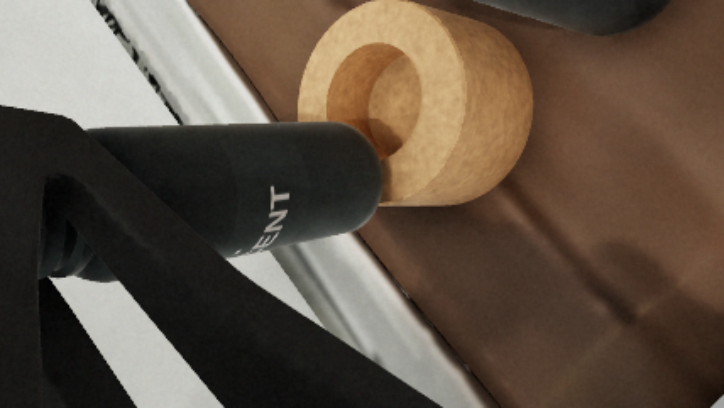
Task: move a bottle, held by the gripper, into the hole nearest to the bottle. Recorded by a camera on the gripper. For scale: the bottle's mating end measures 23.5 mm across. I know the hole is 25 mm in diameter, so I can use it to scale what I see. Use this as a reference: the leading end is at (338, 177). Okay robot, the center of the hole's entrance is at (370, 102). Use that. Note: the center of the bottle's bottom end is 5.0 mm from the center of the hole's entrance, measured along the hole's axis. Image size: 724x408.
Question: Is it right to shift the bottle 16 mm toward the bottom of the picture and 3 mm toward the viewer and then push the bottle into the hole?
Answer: Not yet. That move goes the wrong way. Tilt the bottle's rear end 5 deg toward the top of the picture and 6 deg away from the viewer, pivoting on its leading end. Move the bottle 16 mm toward the top of the picture and 3 mm toward the viewer. Then slide it straight in.

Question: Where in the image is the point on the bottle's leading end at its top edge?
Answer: (340, 121)

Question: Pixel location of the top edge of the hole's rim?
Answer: (376, 42)

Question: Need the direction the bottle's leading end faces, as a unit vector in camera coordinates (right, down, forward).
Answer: [0.73, -0.05, 0.68]

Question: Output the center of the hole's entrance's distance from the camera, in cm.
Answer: 15.2 cm

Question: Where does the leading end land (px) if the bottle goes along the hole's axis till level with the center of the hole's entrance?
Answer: (353, 177)

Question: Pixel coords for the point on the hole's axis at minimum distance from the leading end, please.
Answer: (355, 100)

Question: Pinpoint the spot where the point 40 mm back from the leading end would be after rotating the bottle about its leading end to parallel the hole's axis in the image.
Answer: (184, 171)
